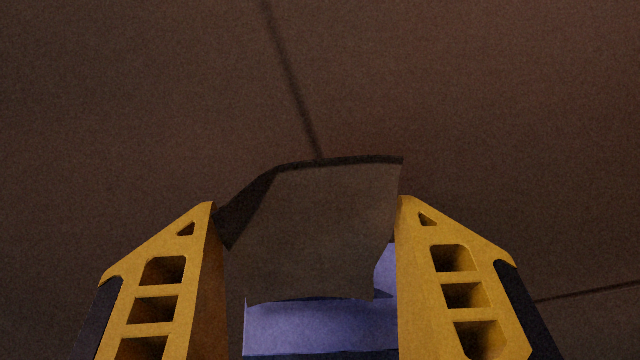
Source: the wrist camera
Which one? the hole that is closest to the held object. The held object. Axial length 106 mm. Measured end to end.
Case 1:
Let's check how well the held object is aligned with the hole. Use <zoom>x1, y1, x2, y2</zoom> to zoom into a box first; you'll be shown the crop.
<zoom>180, 70, 470, 360</zoom>
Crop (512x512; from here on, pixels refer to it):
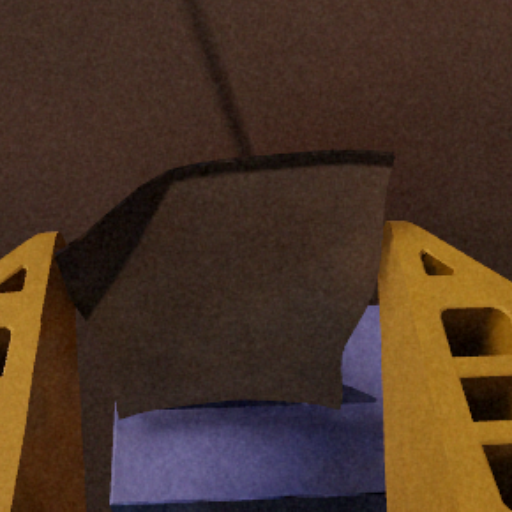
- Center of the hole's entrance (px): (268, 394)
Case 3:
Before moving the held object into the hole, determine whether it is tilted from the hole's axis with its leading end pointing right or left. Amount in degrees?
Right, 1 deg
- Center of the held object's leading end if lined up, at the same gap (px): (269, 386)
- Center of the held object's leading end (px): (229, 406)
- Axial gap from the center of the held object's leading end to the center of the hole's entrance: 5.5 mm
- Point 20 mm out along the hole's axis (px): (273, 364)
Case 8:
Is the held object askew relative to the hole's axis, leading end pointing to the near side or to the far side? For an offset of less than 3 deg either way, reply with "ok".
ok
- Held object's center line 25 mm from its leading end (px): (230, 369)
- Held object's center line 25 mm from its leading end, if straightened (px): (232, 369)
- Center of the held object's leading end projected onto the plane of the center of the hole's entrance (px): (229, 414)
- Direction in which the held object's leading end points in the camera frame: [-0.03, 0.57, 0.82]
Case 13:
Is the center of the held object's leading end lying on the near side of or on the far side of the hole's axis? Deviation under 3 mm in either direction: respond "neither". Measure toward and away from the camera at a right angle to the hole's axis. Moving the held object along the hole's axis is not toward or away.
Near side
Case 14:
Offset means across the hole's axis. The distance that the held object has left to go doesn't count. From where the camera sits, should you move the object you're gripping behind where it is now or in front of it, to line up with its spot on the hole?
Behind
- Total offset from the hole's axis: 12.0 mm
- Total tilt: 1 deg
